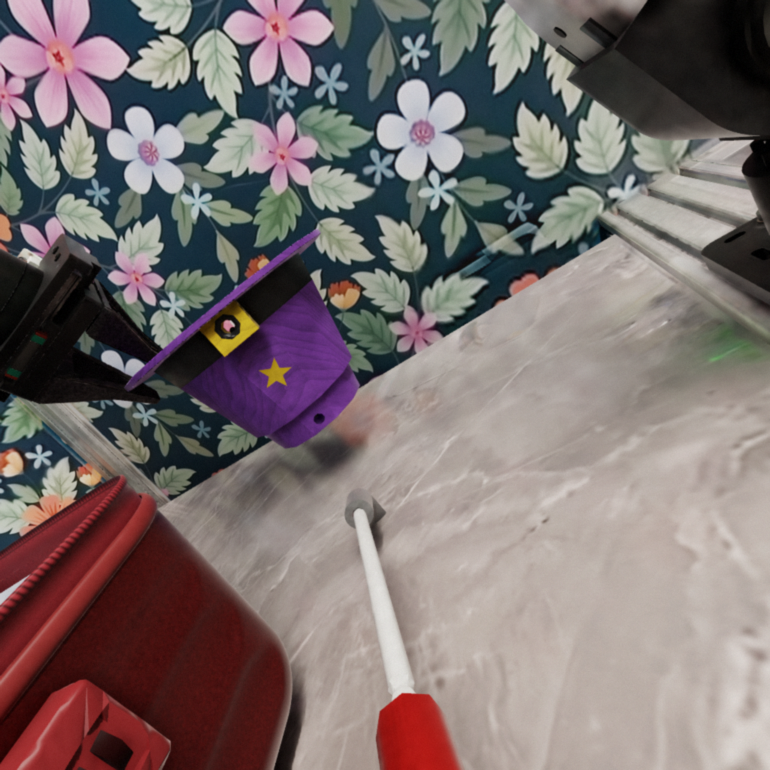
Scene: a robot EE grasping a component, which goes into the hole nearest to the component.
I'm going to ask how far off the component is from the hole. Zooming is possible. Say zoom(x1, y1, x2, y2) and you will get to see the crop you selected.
zoom(330, 470, 430, 570)
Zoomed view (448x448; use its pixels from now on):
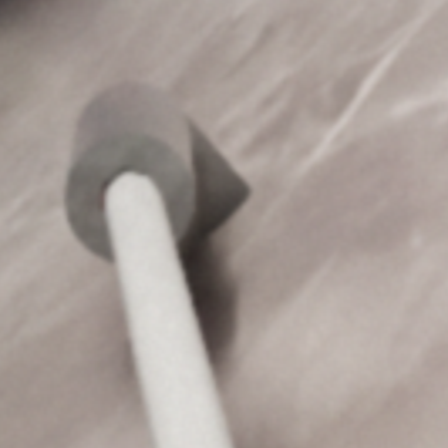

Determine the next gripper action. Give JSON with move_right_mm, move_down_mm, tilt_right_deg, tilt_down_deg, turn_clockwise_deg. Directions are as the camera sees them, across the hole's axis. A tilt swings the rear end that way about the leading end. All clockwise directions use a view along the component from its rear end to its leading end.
{"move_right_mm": 0.3, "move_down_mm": 2.6, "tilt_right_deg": -5, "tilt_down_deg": -5, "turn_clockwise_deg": 0}

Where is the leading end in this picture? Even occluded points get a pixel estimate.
(127, 180)

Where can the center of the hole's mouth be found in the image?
(129, 199)

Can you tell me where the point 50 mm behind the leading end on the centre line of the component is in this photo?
(166, 341)

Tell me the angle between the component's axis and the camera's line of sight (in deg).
17 degrees

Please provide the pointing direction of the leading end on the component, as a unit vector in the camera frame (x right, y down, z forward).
[-0.13, -0.04, 0.99]

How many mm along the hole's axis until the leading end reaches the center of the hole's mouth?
Hard to tell from nearly end-on: about 0 to 23 mm. A side view would settle it.

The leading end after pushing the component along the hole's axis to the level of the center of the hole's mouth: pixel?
(127, 176)

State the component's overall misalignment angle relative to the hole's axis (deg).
7 degrees
